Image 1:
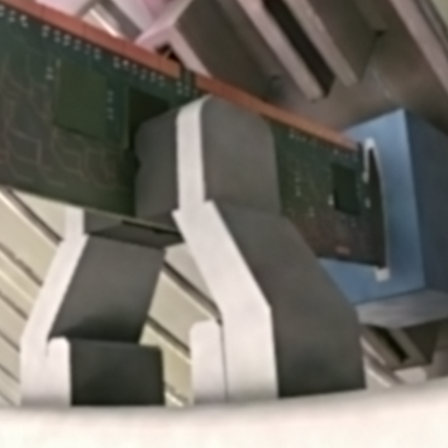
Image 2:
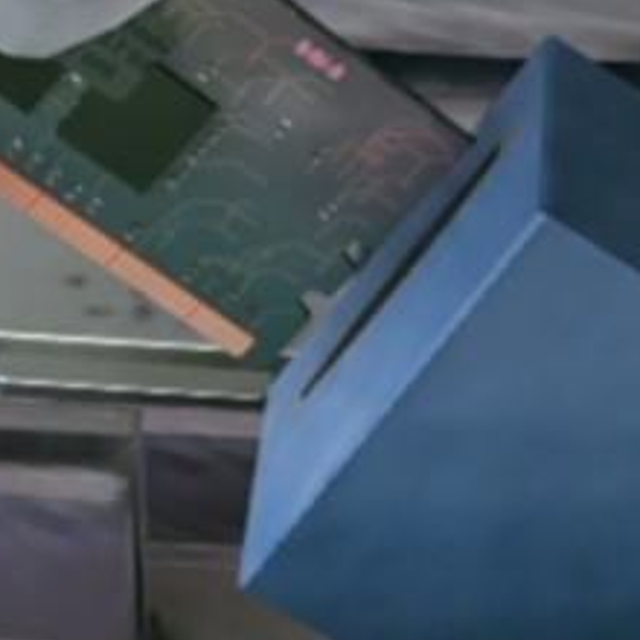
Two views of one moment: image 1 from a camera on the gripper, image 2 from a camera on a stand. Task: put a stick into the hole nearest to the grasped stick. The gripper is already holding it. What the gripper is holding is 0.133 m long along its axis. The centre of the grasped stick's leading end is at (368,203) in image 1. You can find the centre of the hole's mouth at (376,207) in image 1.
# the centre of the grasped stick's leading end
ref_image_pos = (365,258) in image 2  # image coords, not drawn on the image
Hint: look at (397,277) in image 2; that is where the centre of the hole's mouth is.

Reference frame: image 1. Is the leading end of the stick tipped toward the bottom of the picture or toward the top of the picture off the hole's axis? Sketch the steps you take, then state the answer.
Leading end at (368,203)
50 mm back along its center line: (229,162)
If it were straight, that would be at (229,142)
The difference has a component of 18.1 px toward the bottom of the picture
At about 5.33 px/mm, that's 18.1 / 5.33 = 3.4 mm
Its tail end leans asin(3.4 / 50) = 4° that way, so its leading end points toward the top of the picture
So: up
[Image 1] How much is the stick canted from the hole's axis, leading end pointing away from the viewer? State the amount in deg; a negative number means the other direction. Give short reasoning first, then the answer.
Leading end at (368,203)
50 mm back along its center line: (229,162)
If it were straight, that would be at (229,142)
The difference has a component of 8.1 px toward the viewer
At about 3.73 px/mm, that's 8.1 / 3.73 = 2.2 mm
Its tail end leans asin(2.2 / 50) = 3° that way, so its leading end points away from the viewer
So: 3
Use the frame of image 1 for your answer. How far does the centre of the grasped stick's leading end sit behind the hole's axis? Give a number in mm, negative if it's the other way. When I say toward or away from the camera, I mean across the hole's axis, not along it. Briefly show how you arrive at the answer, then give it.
Image 1: leading end at (368,203), hole at (376,207)
Image 2: leading end at (365,258), hole at (397,277)
Let g be the gap along the axis, d the offset away from image 1's camera, and s the offset downward in image 1
s ≈ 0.0 mm
In image 1 it looks 1.9 mm out along the axis: 0.56 g + 0.83 d = 1.9
In image 2 it looks 3.2 mm out along the axis: 0.97 g - 0.11 d - 0.22 s = 3.2
Solving: g = 3.3 mm, d = 0.1 mm
So: 0.1
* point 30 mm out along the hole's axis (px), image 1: (302,175)
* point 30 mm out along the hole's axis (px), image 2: (104,98)
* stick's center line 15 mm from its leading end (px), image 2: (228,161)
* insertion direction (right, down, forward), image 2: [0.82, 0.47, 0.33]
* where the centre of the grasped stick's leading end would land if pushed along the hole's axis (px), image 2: (396,277)
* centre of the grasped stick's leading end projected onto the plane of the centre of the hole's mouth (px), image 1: (375,206)
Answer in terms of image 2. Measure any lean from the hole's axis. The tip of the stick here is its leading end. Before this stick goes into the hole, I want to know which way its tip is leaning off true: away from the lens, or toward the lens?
Away from the lens
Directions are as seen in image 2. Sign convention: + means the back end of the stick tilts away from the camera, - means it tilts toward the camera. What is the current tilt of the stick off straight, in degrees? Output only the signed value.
-2
